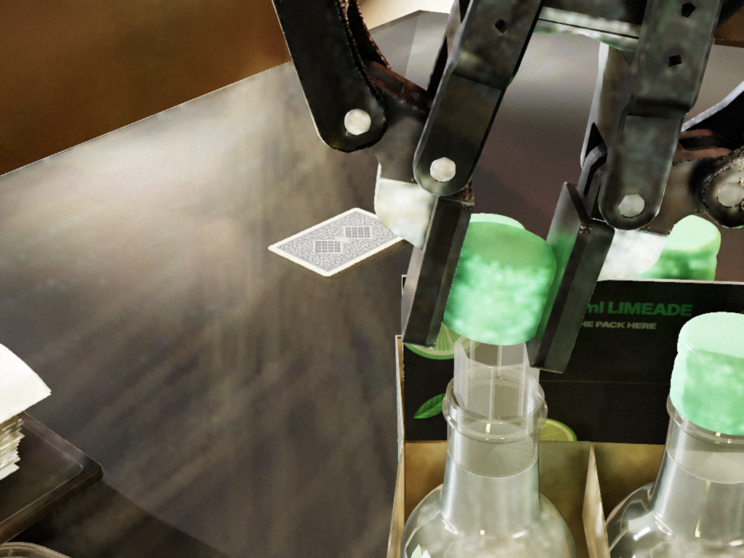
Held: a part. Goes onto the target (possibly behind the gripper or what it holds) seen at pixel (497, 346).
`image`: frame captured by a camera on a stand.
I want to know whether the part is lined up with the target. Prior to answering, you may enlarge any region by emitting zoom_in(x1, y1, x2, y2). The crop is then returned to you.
zoom_in(390, 190, 600, 400)
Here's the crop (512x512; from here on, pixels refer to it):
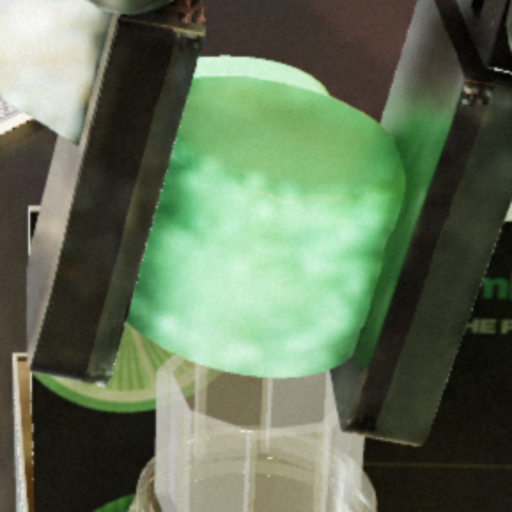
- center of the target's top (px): [261, 380]
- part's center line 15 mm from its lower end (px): [269, 166]
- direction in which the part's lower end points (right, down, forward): [-0.17, 0.86, 0.48]
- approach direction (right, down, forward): [0.03, 0.87, 0.49]
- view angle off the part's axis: 61°
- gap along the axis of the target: 0.0098 m
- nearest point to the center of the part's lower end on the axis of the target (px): [265, 294]
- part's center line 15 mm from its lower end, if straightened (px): [236, 164]
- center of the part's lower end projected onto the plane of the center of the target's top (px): [228, 389]

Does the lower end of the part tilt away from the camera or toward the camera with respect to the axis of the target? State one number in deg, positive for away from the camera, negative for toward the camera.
-2

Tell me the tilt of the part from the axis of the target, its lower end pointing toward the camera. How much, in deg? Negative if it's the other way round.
2

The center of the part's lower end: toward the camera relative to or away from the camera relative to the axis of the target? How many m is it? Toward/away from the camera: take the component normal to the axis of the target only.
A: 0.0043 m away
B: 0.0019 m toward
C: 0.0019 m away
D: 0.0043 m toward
B

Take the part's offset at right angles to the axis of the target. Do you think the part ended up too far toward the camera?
Yes

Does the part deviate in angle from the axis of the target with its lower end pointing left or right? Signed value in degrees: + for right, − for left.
-12

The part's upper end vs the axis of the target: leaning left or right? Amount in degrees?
right, 12°
